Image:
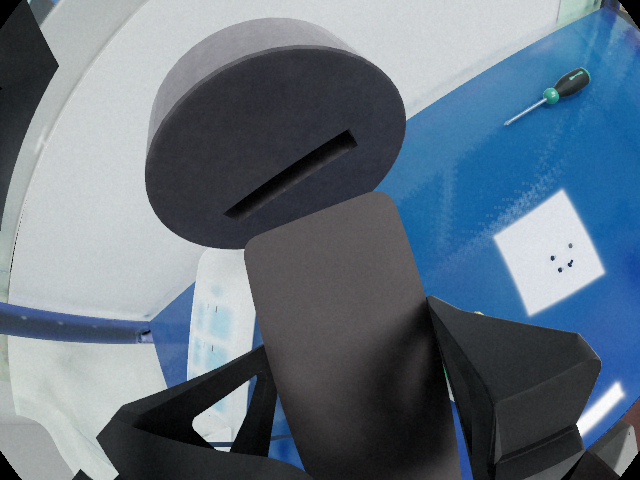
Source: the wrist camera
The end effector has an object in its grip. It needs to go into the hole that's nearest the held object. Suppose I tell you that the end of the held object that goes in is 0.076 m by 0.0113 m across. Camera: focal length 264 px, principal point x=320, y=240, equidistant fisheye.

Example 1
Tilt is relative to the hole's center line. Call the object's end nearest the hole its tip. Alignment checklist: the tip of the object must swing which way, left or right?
left

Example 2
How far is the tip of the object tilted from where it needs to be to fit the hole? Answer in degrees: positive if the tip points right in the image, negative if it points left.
+9°

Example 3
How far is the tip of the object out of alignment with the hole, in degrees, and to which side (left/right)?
9 degrees, right

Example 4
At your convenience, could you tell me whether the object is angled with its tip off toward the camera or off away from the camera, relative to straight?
Toward

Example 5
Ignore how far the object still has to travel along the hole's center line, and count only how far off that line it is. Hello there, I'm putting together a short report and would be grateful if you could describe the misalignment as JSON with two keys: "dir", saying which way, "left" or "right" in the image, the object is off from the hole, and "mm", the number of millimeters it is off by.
{"dir": "right", "mm": 3}
